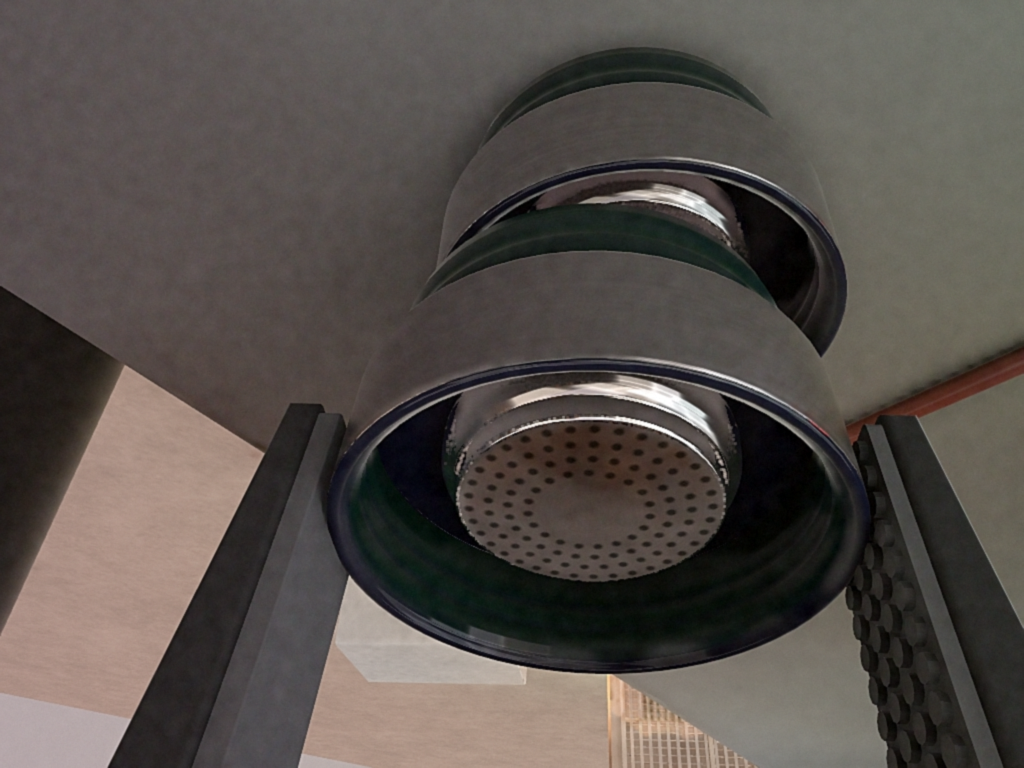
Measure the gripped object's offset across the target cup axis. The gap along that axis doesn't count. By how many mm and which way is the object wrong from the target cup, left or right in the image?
7.3 mm left
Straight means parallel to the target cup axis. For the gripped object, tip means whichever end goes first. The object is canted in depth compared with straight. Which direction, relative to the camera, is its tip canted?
Away from the camera
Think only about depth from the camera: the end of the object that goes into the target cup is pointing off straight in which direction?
Away from the camera
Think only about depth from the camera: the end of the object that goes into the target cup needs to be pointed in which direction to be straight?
Toward the camera
